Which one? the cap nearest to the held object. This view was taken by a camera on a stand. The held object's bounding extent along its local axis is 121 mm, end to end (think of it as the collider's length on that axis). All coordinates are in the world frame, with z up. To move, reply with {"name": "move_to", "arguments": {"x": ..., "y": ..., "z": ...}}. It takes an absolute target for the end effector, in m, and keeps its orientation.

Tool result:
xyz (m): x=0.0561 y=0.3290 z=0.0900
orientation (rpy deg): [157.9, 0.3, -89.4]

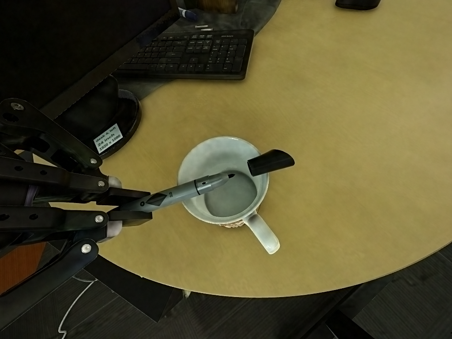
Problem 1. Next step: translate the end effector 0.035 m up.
{"name": "move_to", "arguments": {"x": 0.0561, "y": 0.3290, "z": 0.1250}}
